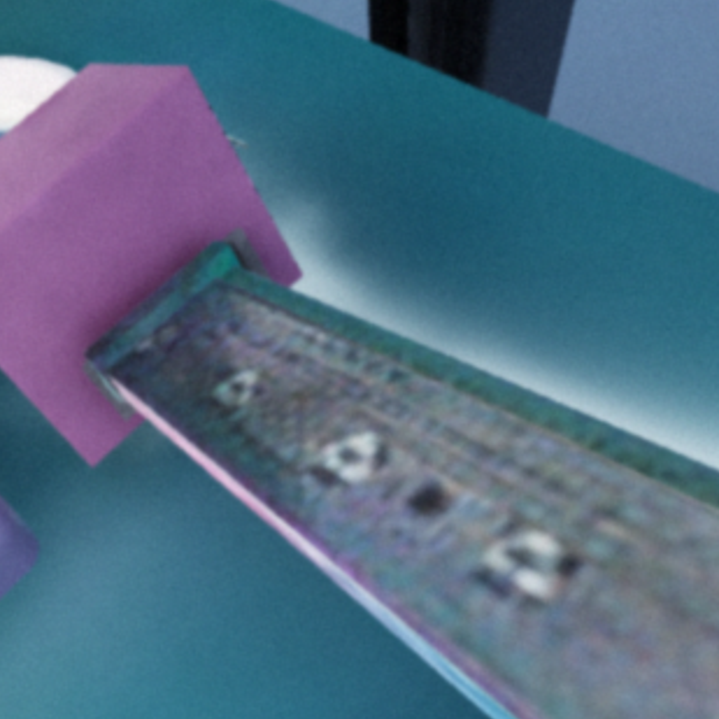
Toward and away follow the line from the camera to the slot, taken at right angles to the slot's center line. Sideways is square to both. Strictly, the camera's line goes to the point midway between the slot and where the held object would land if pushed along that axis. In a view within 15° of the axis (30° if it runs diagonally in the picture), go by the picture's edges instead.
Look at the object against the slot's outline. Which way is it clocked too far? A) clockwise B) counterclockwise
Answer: A

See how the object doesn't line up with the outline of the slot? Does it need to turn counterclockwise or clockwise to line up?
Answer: counterclockwise

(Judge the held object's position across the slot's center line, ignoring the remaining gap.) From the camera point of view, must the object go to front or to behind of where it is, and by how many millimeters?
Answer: To behind, 6.5 mm

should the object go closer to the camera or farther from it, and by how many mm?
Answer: farther from the camera, 6.5 mm
